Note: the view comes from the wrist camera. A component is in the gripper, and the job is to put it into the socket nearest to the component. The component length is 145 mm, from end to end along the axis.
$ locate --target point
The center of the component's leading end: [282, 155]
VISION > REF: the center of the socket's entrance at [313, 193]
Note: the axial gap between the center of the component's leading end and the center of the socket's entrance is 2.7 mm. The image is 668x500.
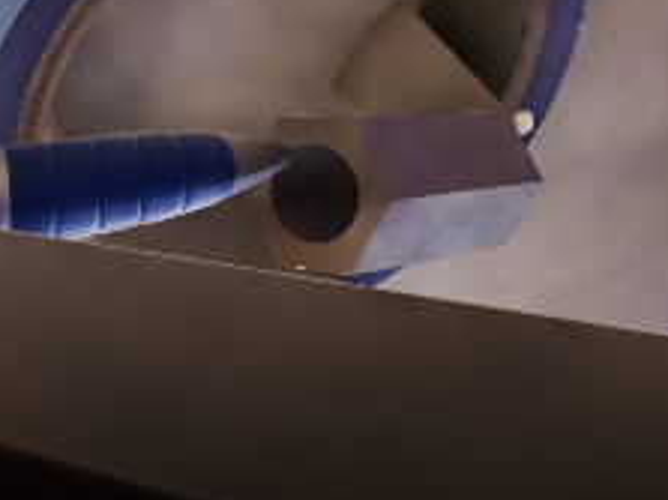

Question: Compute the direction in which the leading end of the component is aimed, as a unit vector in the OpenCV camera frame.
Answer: [0.72, -0.05, 0.69]

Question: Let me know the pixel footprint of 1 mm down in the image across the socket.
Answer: 8.0

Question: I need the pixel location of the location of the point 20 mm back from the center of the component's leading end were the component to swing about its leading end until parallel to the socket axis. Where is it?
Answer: [183, 162]

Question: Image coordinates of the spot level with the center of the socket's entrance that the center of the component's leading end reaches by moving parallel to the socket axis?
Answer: [294, 154]

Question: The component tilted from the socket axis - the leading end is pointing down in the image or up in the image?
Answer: Up

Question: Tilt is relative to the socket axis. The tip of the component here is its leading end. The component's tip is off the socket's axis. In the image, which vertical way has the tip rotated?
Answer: Up

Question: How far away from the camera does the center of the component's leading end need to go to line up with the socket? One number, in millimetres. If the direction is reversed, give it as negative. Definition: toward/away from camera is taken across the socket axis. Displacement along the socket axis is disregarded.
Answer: -2

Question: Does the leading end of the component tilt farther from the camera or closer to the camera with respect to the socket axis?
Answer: Closer

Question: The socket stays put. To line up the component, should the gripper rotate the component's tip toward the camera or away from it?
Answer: Rotate the tip 4° away from the camera.
